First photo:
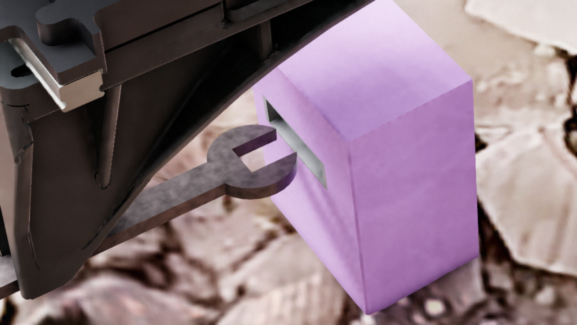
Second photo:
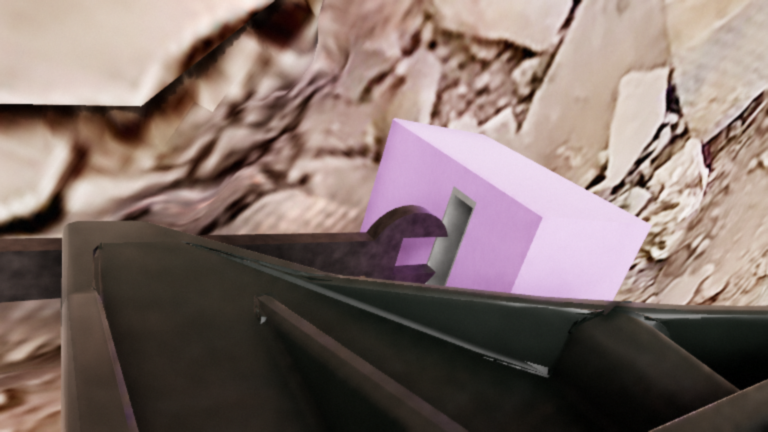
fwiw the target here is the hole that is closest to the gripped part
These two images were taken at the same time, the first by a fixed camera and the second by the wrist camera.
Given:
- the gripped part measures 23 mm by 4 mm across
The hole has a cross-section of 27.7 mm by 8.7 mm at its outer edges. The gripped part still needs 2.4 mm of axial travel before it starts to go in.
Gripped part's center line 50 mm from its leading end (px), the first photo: x=114, y=225
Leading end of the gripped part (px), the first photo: x=286, y=145
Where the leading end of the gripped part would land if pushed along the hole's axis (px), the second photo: x=444, y=250
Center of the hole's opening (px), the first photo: x=294, y=141
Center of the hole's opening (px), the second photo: x=444, y=250
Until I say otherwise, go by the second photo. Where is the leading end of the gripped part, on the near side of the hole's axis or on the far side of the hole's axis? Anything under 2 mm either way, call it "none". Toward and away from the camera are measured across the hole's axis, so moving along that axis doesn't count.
none
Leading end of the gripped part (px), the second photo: x=437, y=250
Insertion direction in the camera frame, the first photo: [0.86, -0.43, 0.28]
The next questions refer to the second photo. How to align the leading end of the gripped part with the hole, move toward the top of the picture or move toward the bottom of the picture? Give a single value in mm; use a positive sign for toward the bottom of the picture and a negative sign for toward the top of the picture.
-0.1
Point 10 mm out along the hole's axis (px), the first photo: x=260, y=158
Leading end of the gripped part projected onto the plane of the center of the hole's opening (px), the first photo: x=294, y=141
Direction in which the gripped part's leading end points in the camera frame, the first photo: [0.85, -0.40, 0.35]
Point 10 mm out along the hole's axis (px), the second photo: x=411, y=249
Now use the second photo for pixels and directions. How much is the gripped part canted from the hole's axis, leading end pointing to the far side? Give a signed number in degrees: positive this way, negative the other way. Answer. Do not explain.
+3.0
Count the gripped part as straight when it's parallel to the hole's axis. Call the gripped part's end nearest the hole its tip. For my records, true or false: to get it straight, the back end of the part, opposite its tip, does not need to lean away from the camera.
False
